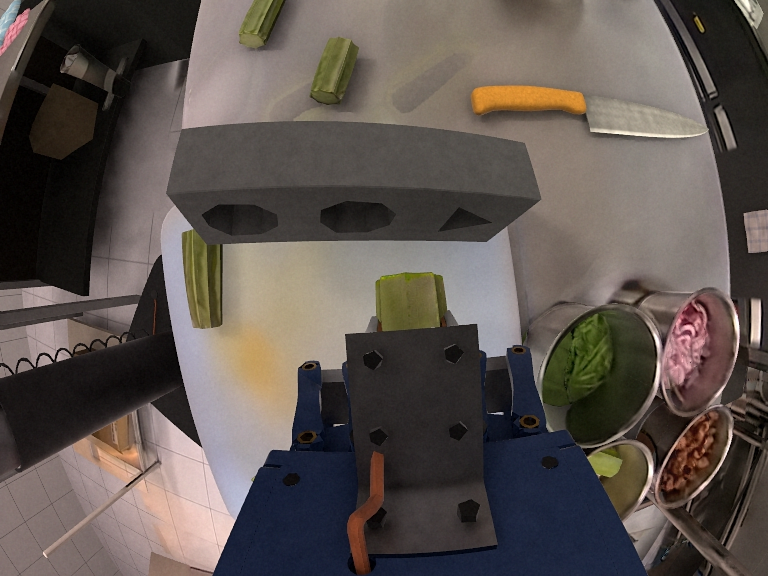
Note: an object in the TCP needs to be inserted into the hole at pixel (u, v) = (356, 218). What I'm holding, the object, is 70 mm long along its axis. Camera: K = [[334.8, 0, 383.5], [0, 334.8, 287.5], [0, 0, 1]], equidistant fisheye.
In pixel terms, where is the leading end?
[407, 277]

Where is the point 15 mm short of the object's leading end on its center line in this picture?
[409, 304]

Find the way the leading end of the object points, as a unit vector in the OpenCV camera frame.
[-0.07, -0.99, 0.13]

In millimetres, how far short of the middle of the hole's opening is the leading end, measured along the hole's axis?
36.0 mm

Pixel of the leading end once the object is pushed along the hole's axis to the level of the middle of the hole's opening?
[401, 219]

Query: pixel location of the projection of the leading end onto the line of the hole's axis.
[359, 278]

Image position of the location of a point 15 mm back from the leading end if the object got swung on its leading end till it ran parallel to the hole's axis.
[409, 303]

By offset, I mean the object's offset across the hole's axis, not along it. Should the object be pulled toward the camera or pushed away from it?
pulled

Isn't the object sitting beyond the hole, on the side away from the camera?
Yes

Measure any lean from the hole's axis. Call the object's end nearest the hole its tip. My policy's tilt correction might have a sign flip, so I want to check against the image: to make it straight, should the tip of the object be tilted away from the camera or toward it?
The tip should be tilted away from the camera.

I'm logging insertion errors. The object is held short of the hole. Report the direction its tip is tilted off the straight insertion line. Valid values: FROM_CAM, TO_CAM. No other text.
TO_CAM

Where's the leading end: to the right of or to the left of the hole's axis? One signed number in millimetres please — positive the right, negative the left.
26.6
